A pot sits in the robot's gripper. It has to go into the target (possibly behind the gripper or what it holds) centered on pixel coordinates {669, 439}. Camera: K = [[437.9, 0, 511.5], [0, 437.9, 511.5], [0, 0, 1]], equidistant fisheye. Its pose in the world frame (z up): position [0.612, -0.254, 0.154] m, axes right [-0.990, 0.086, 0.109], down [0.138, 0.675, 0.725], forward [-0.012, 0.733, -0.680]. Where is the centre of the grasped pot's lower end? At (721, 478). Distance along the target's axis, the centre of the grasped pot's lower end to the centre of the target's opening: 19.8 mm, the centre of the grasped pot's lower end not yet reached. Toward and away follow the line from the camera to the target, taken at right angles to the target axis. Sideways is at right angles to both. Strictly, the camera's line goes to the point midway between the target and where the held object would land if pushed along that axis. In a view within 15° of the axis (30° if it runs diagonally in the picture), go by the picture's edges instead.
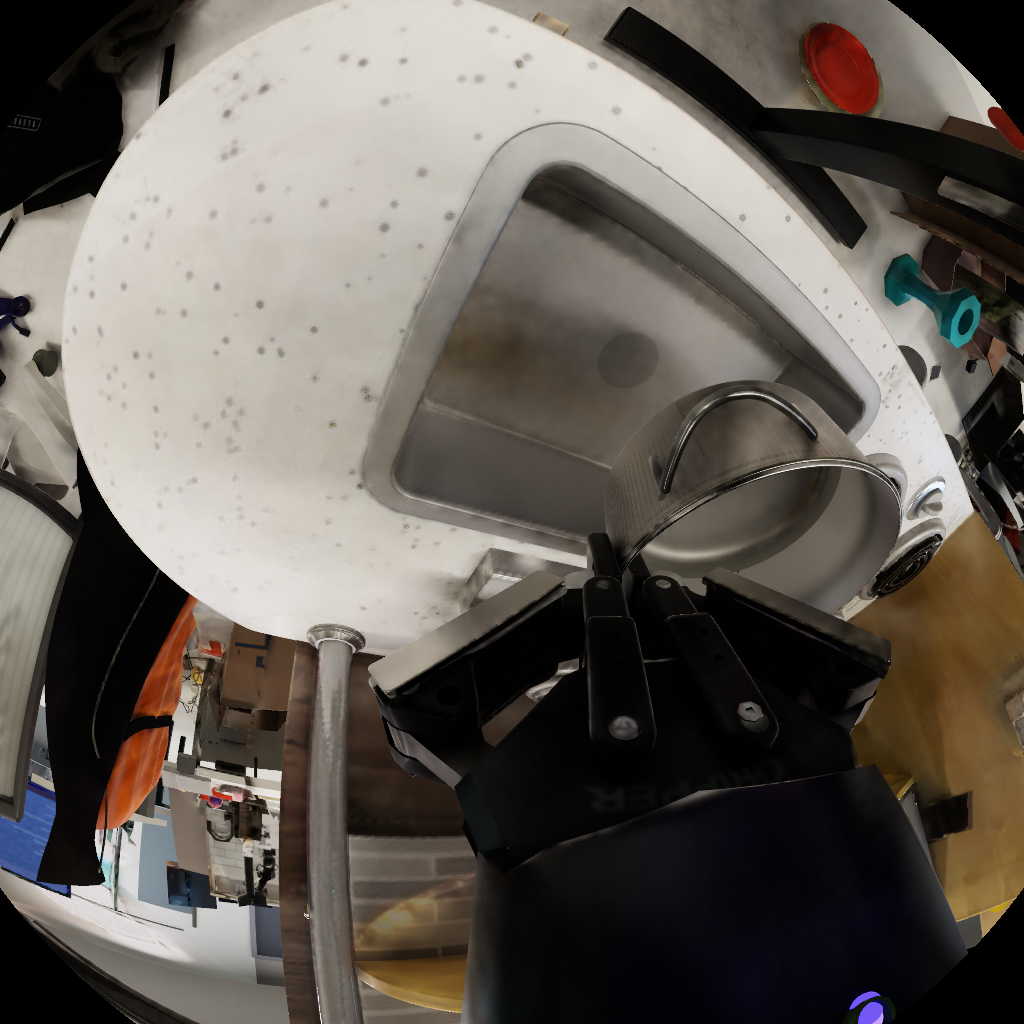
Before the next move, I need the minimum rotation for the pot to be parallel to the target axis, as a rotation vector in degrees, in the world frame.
[-1, -8, 0]

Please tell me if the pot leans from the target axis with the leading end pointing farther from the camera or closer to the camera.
Farther

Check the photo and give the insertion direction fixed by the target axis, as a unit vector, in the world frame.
[0.00, 0.00, -1.00]

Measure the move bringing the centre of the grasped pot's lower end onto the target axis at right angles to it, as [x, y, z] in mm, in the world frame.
[22.3, -11.0, 0.0]

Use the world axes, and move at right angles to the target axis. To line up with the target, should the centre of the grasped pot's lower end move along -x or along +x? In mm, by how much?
22.3 mm +x

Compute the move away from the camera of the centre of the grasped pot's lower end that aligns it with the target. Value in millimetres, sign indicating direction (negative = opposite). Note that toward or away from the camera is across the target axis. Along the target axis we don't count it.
-21.7

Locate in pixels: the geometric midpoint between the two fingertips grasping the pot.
(608, 554)

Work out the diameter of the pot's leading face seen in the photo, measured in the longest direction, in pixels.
210

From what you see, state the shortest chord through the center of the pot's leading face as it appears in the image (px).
149

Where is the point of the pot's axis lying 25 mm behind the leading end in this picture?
(738, 517)

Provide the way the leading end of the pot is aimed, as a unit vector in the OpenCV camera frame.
[0.02, -0.72, 0.69]

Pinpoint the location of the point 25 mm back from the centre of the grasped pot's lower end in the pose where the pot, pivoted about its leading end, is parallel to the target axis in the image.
(744, 517)

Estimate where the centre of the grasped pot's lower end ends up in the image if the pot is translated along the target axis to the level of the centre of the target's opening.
(705, 452)
